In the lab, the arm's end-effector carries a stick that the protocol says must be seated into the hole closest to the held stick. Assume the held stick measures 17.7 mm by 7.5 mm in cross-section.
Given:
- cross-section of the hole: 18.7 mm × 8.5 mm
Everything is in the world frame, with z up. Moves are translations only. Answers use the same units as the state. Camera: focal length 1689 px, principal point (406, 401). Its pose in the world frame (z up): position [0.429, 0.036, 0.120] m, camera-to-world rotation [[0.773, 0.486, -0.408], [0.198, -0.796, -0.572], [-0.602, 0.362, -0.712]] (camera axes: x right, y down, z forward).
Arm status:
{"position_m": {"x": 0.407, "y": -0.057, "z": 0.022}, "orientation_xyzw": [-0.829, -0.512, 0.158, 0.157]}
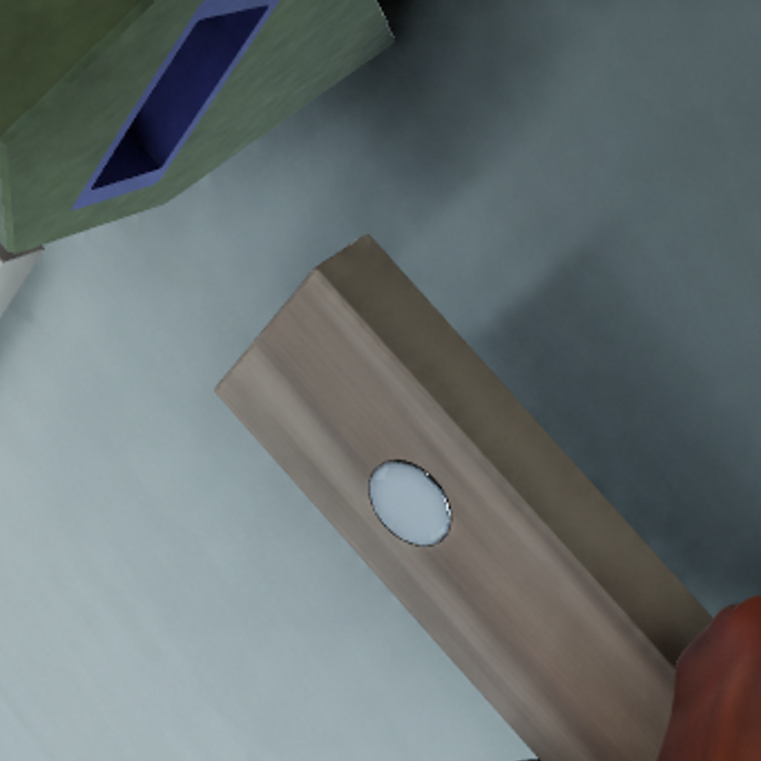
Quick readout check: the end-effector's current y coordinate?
-0.057 m
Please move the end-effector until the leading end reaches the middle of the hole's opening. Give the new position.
{"x": 0.394, "y": -0.044, "z": 0.024}
